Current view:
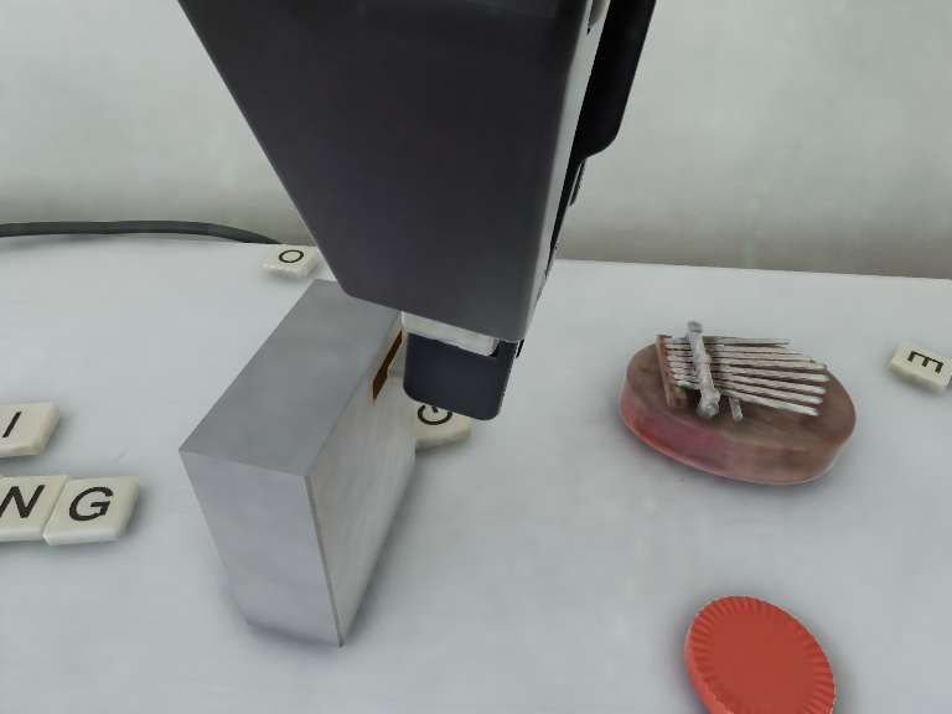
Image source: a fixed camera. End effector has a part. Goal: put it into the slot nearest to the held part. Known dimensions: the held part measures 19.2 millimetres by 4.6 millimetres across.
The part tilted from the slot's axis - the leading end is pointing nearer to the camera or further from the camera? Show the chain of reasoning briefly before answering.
If it were straight, the part would be seen about 75° from end-on
It's seen about 72° from end-on
Its back end leans 75 - 72 = 3° nearer to the camera, so its leading end points further from the camera
Final answer: further

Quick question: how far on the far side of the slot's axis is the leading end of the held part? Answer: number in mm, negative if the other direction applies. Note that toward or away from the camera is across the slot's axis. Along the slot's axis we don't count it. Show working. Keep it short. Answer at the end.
Leading end at [400, 350], slot at [388, 364]
Gap along the axis ≈ 1.6 mm
Pushed straight in, it lands at [393, 349]
Its miss has a component of 2.9 px further from the camera
Scale that way ≈ 1.18 px/mm
Offset = 2.9 / 1.18 = 2.5 mm
Final answer: 2.5

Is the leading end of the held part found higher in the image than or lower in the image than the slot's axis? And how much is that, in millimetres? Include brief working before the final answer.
Leading end at [400, 350], slot at [388, 364]
Gap along the axis ≈ 1.6 mm
Pushed straight in, it lands at [393, 349]
Its miss has a component of 15.8 px toward the top of the picture
Scale that way ≈ 4.25 px/mm
Offset = 15.8 / 4.25 = 3.7 mm
Final answer: 3.7 mm higher

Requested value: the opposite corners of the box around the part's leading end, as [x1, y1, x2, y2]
[384, 317, 414, 385]

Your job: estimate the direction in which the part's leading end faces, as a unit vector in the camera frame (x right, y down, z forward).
[-0.96, -0.17, 0.20]

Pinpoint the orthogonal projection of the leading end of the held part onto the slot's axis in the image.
[394, 365]

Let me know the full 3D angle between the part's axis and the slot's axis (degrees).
3
